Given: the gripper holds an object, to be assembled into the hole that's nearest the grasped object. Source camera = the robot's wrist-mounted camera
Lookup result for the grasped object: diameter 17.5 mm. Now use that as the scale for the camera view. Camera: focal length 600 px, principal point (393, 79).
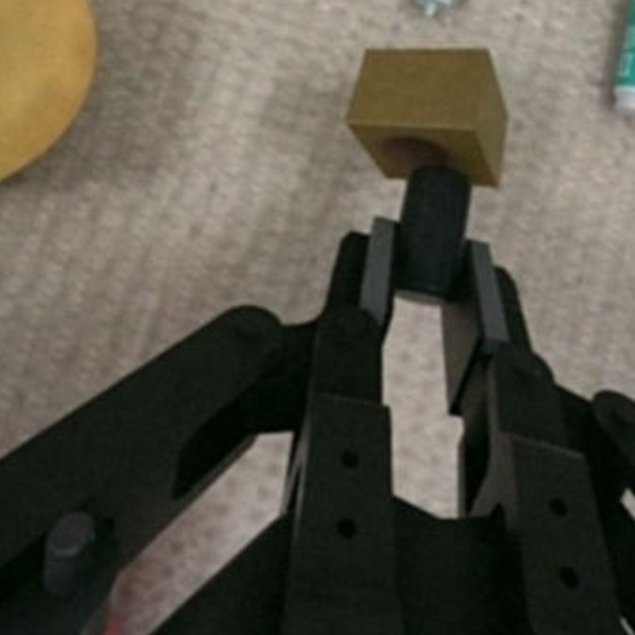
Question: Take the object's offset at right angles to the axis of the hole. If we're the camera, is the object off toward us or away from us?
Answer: away from us
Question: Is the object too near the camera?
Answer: No
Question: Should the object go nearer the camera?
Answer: Yes
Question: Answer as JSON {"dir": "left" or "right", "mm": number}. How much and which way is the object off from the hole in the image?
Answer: {"dir": "right", "mm": 8}
